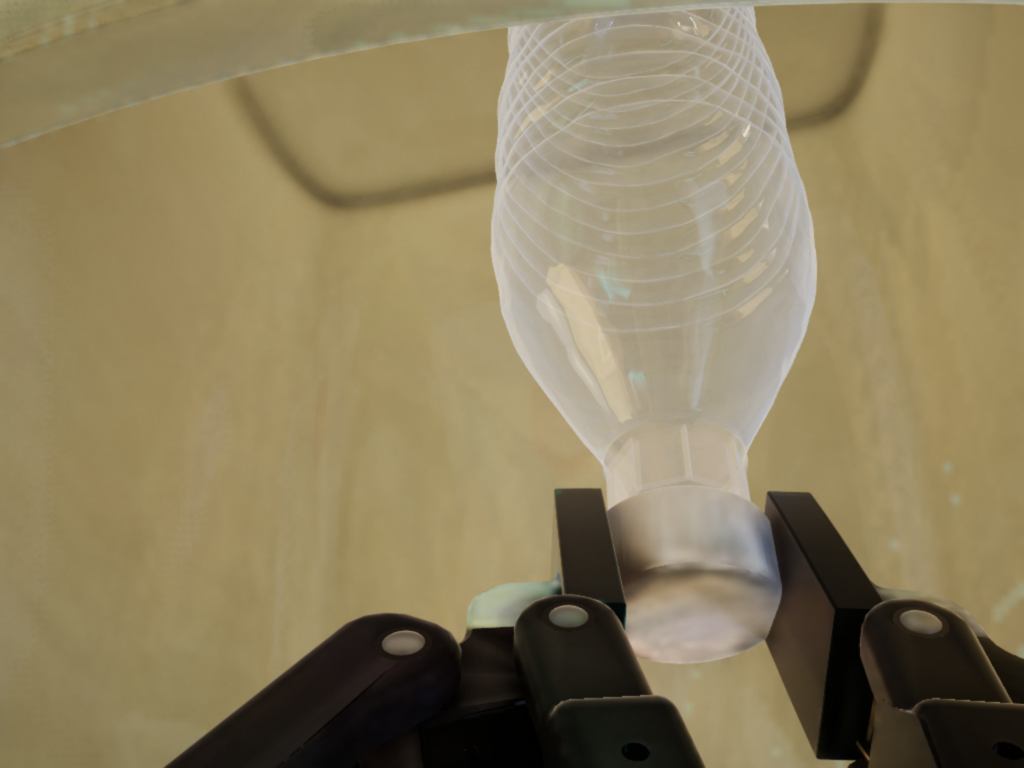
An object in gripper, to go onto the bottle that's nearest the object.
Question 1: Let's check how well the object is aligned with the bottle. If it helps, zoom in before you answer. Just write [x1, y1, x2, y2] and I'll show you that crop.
[510, 320, 810, 620]
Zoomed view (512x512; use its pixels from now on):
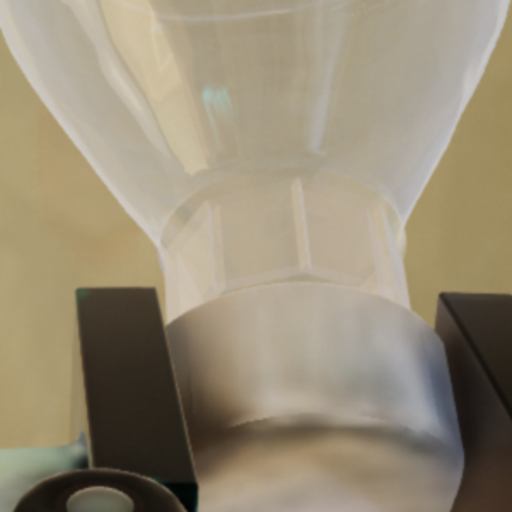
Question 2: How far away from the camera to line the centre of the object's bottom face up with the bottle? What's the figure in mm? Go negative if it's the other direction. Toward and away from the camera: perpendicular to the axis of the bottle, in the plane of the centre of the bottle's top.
4.4
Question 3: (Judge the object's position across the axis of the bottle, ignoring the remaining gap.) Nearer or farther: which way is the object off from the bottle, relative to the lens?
Nearer
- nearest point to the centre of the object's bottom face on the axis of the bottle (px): (297, 399)
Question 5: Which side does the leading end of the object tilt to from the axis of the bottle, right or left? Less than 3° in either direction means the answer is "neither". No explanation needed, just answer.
neither
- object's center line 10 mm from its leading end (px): (300, 468)
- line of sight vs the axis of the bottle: 54.1°
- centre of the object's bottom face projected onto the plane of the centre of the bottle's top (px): (283, 312)
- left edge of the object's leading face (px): (131, 386)
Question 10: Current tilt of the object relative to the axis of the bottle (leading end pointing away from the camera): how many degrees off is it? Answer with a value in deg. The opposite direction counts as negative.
0.1
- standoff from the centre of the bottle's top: 6.7 mm
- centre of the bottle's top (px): (291, 340)
